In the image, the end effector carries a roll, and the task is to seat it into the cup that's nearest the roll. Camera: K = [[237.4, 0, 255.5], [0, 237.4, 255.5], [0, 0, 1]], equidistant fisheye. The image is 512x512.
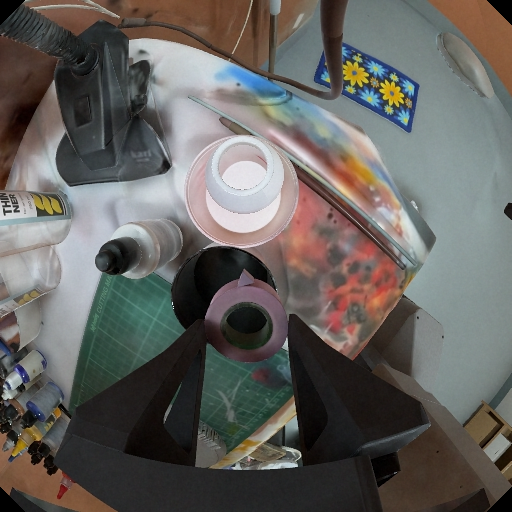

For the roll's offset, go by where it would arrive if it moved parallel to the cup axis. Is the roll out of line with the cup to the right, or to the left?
right
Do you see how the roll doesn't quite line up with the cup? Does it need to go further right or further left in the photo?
It needs to go further left.
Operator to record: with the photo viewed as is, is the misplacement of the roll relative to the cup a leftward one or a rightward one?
Rightward
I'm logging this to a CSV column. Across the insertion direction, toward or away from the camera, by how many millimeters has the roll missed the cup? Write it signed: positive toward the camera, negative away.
-3
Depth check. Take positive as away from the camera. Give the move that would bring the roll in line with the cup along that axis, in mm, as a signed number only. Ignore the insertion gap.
-3
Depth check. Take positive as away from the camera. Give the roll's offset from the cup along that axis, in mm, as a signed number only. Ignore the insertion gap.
+3
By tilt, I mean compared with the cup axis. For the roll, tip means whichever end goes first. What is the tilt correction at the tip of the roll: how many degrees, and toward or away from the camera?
6° toward the camera
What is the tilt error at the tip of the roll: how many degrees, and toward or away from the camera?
6° away from the camera
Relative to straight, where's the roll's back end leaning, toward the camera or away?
It's leaning toward the camera.
